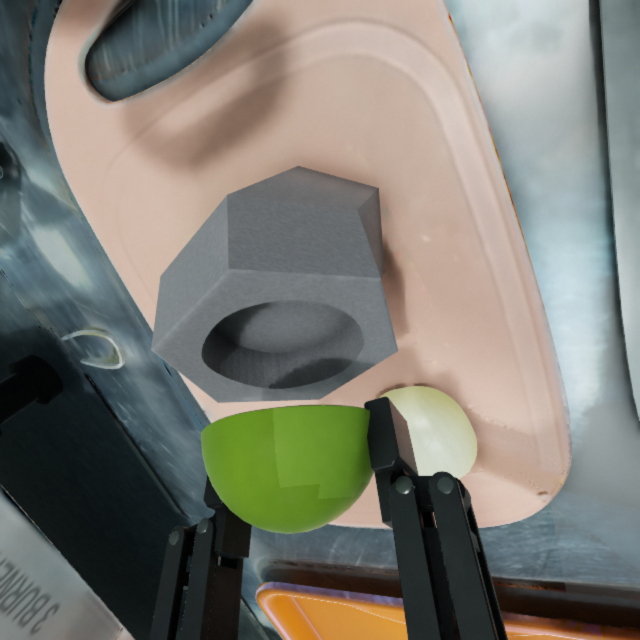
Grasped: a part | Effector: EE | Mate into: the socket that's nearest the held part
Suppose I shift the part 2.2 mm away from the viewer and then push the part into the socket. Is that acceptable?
No. That move goes the wrong way. Swing the part's tail end 3° to the right and 11° toward the viewer, pivoting on its leading end. Move the part 2.2 mm toward the viewer. Then push it straight in.
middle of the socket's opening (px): [286, 351]
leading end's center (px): [294, 427]
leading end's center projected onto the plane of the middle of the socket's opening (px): [285, 355]
